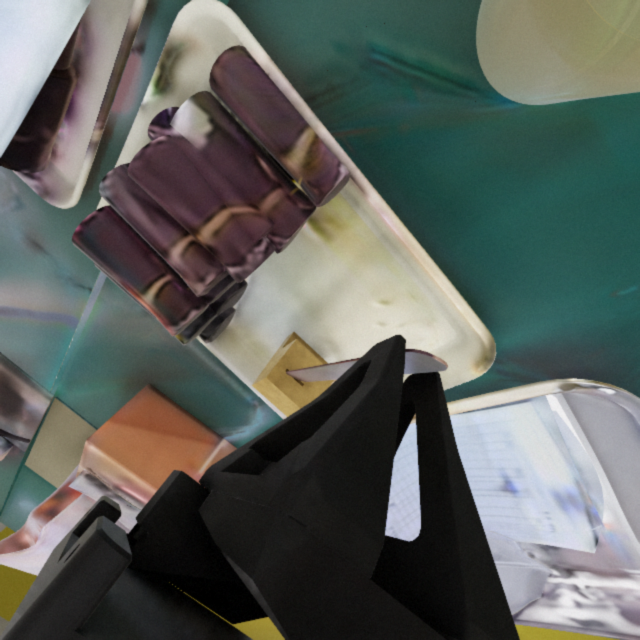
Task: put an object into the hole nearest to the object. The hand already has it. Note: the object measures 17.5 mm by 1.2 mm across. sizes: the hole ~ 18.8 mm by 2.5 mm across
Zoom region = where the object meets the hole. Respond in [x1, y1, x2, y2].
[250, 330, 350, 430]
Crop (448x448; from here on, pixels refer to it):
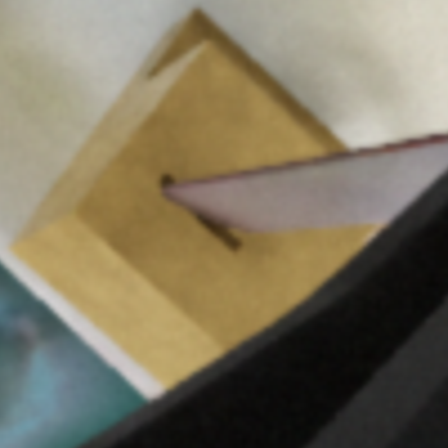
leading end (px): [196, 211]
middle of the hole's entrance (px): [200, 213]
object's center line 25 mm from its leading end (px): [250, 204]
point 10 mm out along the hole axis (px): [226, 201]
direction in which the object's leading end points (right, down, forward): [-0.40, 0.20, 0.89]
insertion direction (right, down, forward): [-0.50, 0.35, 0.79]
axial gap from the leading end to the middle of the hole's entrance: 8.3 mm
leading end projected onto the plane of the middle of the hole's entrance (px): [175, 221]
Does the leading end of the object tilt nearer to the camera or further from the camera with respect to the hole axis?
further
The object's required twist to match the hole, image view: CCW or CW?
CW
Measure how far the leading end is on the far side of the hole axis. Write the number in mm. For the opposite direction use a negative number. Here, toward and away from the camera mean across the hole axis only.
-5.1
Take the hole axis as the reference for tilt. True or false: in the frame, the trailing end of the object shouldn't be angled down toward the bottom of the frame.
True
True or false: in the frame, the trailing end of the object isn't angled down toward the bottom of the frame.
False
